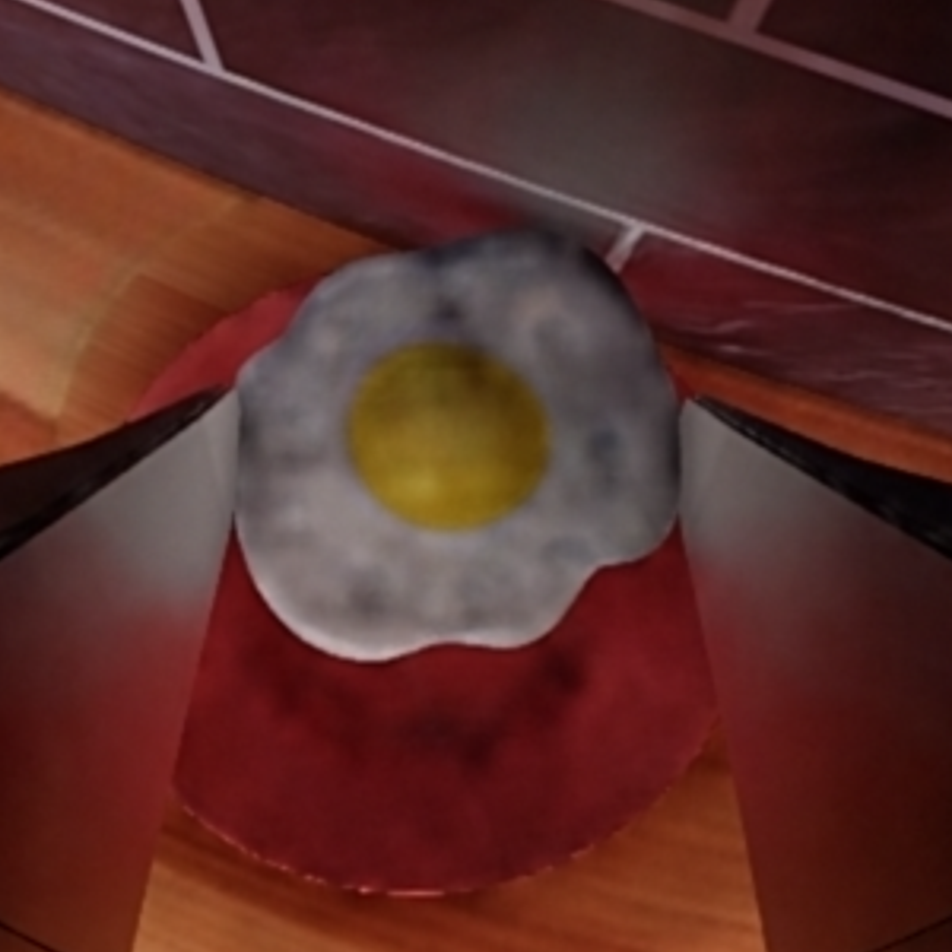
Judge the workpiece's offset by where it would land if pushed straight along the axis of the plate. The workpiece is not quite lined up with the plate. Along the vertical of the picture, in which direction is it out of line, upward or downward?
Upward
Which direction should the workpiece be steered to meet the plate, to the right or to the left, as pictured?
It should be steered to the left.
